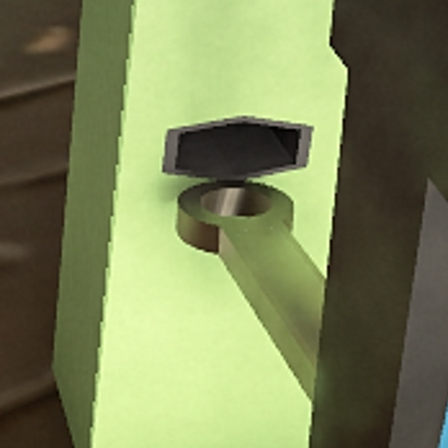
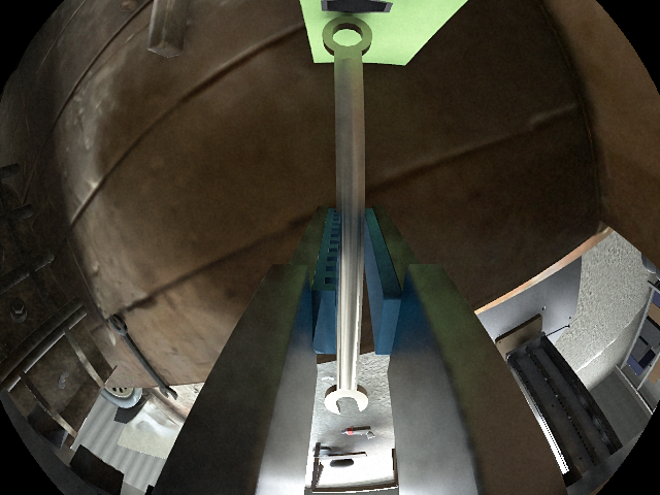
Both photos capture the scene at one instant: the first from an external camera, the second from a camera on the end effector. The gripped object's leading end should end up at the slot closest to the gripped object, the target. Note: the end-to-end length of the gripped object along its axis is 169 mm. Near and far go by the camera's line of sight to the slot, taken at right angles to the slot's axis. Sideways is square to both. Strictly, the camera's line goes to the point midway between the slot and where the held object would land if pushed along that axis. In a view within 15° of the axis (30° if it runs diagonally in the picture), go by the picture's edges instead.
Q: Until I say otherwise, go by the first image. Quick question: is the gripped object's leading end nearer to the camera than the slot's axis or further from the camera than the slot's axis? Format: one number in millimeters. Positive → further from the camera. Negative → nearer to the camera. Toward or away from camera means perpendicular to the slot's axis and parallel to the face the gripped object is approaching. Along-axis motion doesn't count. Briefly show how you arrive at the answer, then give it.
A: The first image: leading end at (219, 193), slot at (239, 149)
The second image: leading end at (346, 19), slot at (356, 5)
Let g be the gap along the axis, d the offset away from the first image's camera, and s the offset to the right in the first image
s ≈ -6.0 mm
In the first image it looks 4.0 mm out along the axis: 0.54 g + 0.84 d + 0.02 s = 4.0
In the second image it looks 5.3 mm out along the axis: 0.83 g + 0.49 d - 0.25 s = 5.3
Solving: g = 2.7 mm, d = 3.2 mm
Final answer: +3.2
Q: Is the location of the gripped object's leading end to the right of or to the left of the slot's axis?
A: Left
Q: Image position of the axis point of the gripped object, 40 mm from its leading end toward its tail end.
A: (309, 323)
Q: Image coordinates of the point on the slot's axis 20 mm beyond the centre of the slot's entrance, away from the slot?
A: (281, 215)
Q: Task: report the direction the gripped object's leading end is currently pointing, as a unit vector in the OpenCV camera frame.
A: [-0.38, -0.32, 0.87]
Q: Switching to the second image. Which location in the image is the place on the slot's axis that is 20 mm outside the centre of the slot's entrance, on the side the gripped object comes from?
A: (359, 54)
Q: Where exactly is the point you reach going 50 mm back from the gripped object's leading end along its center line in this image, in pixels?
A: (350, 149)
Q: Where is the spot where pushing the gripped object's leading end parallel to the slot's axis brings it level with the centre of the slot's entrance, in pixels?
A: (346, 13)
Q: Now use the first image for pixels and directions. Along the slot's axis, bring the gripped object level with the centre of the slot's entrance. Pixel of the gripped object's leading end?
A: (214, 185)
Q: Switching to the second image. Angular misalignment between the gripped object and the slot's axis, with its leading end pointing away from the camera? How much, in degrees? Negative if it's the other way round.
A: +6
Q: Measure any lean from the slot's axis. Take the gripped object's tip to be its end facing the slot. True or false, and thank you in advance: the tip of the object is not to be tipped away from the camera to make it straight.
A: True
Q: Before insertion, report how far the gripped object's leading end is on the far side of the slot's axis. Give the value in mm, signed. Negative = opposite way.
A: +5.7
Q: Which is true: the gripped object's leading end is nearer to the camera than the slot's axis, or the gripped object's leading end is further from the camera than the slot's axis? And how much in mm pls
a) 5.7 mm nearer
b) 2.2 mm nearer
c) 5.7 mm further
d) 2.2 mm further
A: c
